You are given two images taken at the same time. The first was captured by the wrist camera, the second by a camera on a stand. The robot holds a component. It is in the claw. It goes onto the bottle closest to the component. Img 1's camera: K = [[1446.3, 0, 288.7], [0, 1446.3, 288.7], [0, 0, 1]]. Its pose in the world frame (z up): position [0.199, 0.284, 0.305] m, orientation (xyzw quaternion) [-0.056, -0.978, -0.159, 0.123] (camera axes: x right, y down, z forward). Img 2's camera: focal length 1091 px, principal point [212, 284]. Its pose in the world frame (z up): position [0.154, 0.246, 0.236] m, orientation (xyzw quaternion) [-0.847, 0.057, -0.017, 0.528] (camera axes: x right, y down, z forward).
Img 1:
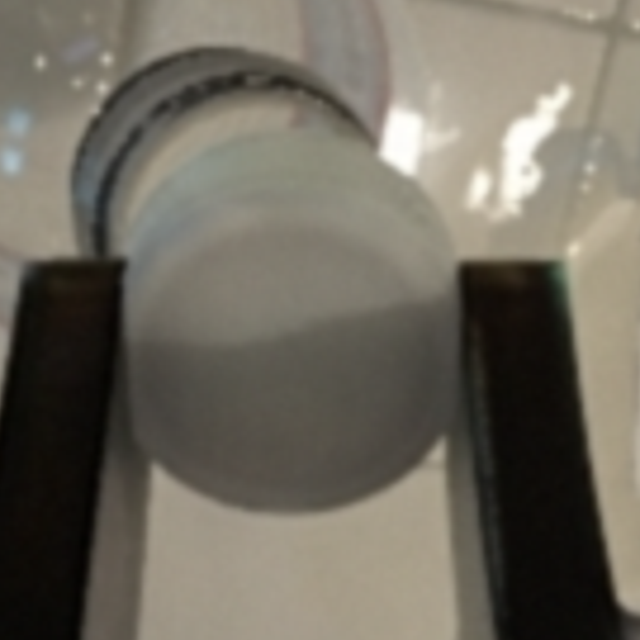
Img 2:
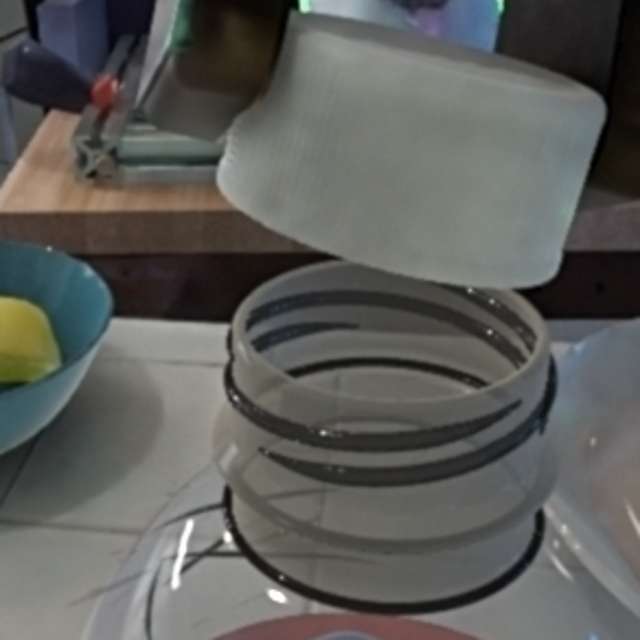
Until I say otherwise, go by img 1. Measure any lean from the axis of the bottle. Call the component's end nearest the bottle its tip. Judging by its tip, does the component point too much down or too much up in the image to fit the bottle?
up

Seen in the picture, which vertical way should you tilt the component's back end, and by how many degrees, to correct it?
Up, 5°

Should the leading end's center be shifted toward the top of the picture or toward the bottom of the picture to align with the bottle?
up

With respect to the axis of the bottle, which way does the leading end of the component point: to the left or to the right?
right

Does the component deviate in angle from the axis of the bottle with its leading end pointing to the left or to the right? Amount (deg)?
15° right
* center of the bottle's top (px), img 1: [260, 241]
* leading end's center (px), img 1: [288, 290]
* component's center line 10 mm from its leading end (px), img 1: [288, 346]
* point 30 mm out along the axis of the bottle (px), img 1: [377, 371]
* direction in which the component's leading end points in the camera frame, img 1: [0.00, -0.39, 0.92]
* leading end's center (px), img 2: [384, 220]
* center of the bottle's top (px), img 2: [388, 321]
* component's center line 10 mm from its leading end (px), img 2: [422, 89]
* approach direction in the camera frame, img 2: [0.03, 0.90, 0.44]
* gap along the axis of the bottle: 7.6 mm
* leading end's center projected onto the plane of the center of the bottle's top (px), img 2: [380, 310]
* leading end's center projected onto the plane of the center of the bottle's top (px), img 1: [264, 262]

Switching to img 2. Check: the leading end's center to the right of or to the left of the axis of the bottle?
left

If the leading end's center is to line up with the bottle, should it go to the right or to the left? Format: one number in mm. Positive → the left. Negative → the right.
-0.7

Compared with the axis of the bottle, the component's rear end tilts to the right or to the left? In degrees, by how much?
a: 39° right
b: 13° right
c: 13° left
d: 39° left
b

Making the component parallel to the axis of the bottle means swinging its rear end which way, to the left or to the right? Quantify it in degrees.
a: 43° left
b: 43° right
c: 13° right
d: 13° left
d
